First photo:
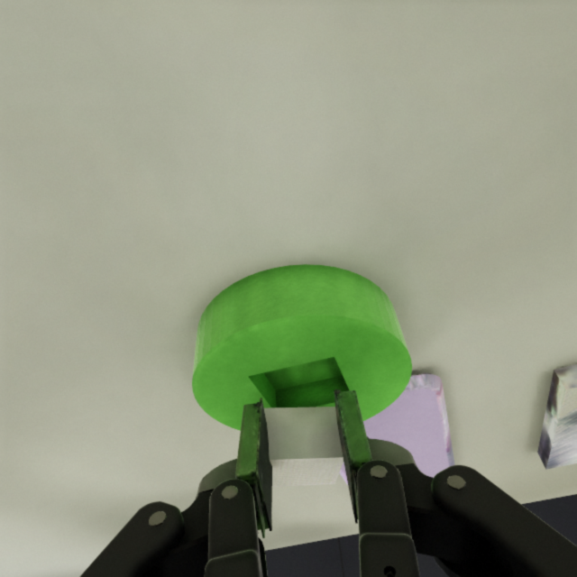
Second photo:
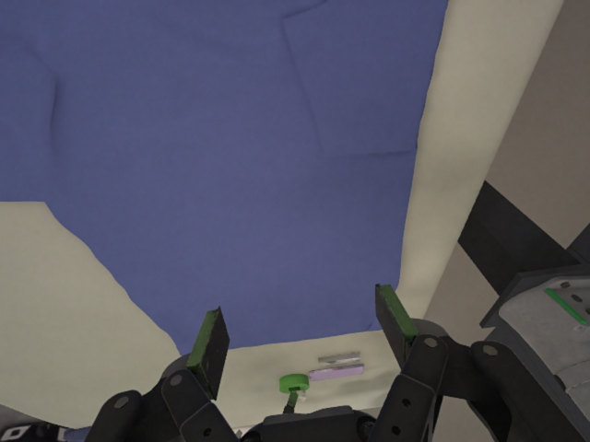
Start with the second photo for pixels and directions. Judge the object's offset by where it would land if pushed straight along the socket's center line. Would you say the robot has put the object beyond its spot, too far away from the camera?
Yes

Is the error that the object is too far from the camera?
Yes

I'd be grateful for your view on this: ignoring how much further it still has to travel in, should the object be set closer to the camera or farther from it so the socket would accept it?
closer

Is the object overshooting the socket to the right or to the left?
right

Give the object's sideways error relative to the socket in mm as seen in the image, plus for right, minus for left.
+13.1 mm
